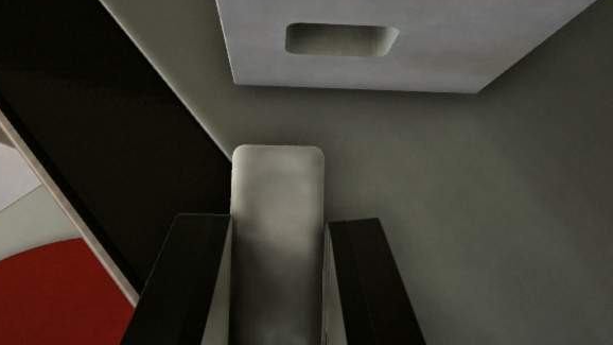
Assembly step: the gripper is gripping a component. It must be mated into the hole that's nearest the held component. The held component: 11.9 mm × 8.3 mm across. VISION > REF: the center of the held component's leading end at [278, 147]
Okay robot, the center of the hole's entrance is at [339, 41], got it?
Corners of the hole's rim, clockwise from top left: [286, 22], [402, 27], [384, 57], [284, 53]
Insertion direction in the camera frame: [0.02, -0.97, 0.24]
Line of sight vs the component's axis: 84 degrees
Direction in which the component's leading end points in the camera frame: [0.02, -0.99, 0.16]
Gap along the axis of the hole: 16 mm
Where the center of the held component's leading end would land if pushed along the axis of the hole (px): [282, 39]
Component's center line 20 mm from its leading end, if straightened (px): [273, 302]
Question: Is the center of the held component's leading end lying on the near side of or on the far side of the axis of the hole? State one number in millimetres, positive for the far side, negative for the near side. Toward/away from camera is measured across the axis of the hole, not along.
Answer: 0
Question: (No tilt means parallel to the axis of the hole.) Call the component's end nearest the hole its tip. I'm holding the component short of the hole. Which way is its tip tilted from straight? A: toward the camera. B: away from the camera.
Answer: A
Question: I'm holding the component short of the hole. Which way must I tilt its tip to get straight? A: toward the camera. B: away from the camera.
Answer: B
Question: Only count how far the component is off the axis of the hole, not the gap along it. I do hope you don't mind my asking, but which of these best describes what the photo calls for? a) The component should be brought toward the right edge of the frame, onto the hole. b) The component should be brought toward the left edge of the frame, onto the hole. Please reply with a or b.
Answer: a
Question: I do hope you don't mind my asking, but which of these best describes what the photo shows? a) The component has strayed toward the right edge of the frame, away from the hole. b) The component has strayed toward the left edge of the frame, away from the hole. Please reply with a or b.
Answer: b
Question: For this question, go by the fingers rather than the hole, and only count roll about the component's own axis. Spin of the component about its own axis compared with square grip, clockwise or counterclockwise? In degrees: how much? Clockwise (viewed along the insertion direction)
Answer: Counterclockwise, 1 degree
